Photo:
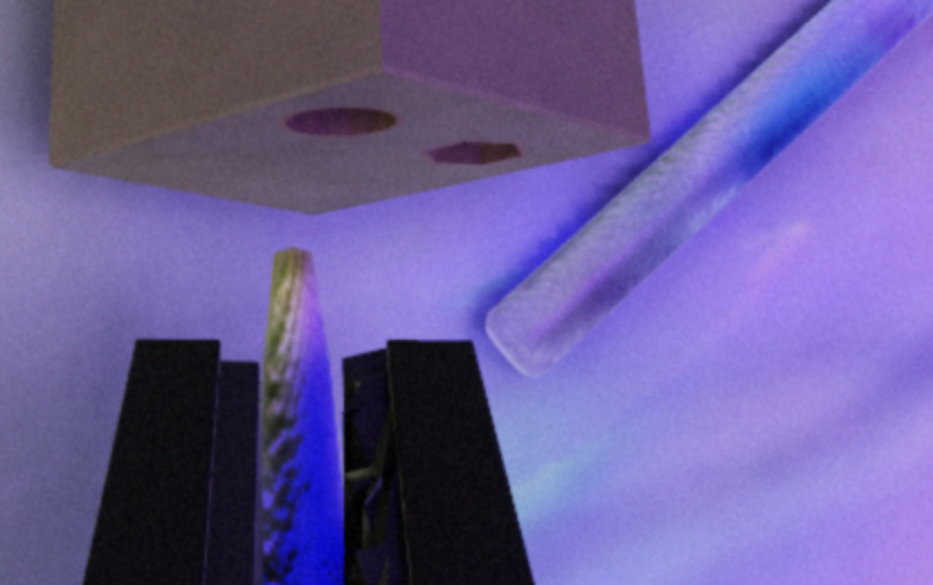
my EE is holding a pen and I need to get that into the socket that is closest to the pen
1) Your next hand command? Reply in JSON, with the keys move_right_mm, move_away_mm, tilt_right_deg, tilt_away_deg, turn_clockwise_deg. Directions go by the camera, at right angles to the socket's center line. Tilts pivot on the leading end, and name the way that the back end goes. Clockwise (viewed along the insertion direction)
{"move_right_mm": 4.6, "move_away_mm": 1.8, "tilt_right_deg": 0, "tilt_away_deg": -2, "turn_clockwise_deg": 0}
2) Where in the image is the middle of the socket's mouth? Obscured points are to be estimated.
(340, 122)
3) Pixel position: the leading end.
(292, 247)
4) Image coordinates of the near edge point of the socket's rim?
(341, 107)
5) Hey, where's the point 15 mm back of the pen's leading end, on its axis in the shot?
(298, 434)
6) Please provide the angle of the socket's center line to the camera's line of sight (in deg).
76
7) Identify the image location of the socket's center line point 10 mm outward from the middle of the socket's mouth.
(345, 236)
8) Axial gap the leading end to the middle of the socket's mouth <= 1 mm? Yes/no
No
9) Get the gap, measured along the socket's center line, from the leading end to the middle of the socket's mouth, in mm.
11
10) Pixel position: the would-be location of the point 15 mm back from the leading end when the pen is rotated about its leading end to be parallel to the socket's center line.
(298, 434)
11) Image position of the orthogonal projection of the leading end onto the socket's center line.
(346, 249)
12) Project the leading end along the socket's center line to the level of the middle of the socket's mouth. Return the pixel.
(288, 118)
